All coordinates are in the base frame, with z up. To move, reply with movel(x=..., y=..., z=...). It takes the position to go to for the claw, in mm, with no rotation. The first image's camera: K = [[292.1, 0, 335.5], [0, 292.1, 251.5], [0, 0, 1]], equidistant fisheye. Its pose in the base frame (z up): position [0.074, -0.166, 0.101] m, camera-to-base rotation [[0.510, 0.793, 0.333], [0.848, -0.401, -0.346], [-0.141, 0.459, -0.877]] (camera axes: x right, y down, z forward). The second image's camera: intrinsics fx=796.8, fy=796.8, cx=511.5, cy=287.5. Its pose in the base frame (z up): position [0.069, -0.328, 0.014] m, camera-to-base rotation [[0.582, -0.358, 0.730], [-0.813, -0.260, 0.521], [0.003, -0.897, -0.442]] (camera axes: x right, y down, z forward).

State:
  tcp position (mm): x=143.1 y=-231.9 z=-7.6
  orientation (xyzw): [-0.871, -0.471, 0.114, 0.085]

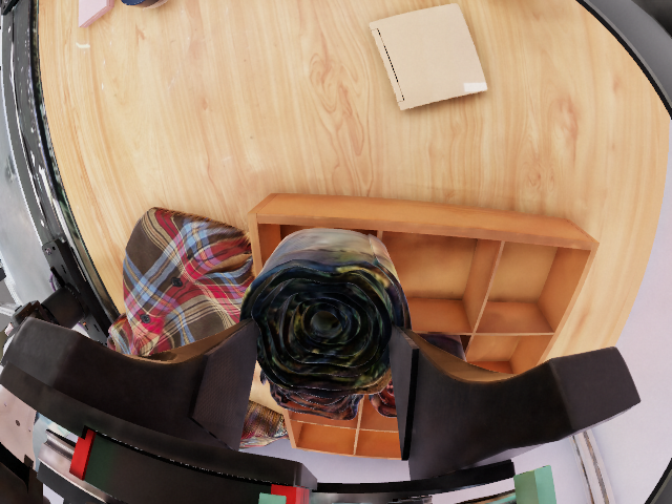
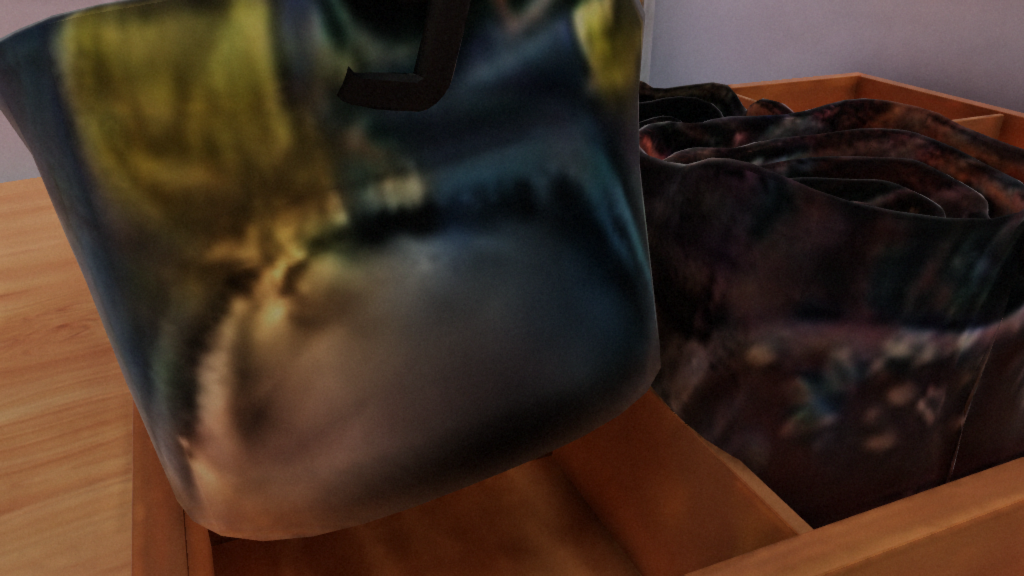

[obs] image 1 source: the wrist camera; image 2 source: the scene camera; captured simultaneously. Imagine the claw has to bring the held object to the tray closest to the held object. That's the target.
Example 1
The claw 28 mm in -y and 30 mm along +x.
movel(x=173.1, y=-259.9, z=-7.6)
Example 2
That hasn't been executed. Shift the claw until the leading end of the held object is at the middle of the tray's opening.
movel(x=139.2, y=-243.5, z=-17.9)
